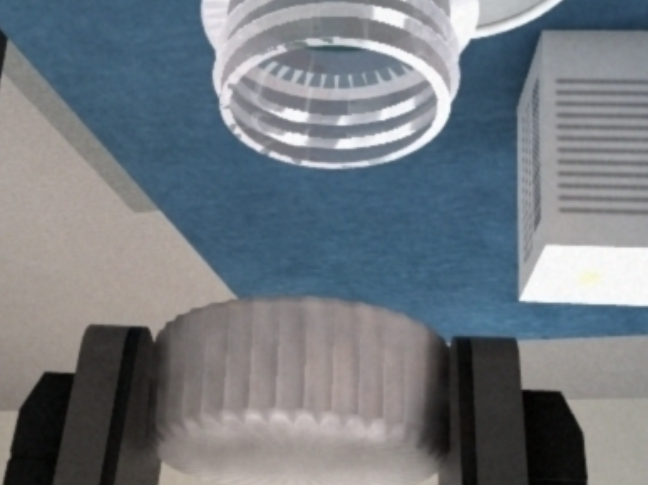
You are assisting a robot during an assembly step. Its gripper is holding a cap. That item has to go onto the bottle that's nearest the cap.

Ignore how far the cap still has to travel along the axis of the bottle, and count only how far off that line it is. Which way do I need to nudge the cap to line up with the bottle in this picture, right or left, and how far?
Right, 2 mm

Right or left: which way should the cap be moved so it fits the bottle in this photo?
right

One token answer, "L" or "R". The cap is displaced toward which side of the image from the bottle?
L

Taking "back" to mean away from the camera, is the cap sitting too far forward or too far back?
too far back

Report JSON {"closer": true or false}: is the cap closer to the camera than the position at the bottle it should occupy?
{"closer": false}

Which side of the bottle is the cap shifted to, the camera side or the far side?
The far side, 2 mm.
